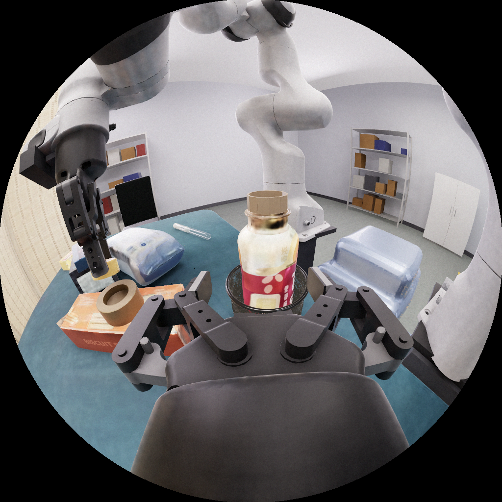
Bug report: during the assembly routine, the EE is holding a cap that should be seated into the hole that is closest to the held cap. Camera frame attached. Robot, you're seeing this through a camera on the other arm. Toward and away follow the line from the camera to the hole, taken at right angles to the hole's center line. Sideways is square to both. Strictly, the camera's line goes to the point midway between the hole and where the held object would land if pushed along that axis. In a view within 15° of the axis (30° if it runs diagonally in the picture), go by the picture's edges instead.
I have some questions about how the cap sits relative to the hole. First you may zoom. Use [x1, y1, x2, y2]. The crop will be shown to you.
[70, 230, 170, 330]
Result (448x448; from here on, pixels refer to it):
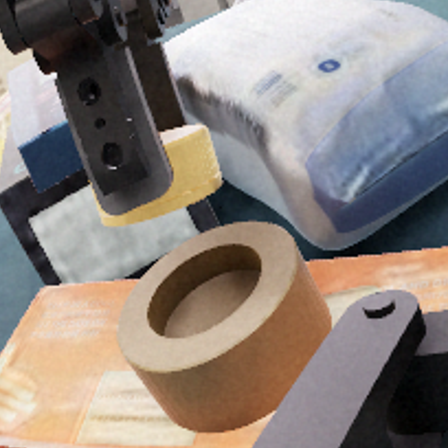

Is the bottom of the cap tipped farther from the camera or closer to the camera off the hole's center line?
Closer

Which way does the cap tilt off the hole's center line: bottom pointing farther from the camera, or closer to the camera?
Closer

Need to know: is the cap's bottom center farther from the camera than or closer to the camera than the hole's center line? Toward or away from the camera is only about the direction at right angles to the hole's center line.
Farther

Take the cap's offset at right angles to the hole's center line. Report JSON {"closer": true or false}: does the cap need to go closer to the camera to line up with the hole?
{"closer": true}

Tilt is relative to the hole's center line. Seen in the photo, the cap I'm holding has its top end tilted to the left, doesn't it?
No

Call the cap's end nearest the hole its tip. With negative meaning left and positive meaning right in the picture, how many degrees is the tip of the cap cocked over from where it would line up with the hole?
-10°

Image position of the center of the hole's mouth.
(203, 288)

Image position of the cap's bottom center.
(162, 202)

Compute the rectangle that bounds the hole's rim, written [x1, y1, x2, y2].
[147, 244, 261, 338]

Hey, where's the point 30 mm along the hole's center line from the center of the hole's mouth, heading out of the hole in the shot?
(157, 204)

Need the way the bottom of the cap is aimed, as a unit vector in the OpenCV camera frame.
[0.14, 0.96, 0.22]

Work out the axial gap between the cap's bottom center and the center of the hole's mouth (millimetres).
27.9 mm

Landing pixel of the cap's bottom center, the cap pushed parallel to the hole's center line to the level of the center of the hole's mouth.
(203, 278)

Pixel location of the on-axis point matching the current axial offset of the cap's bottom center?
(160, 211)
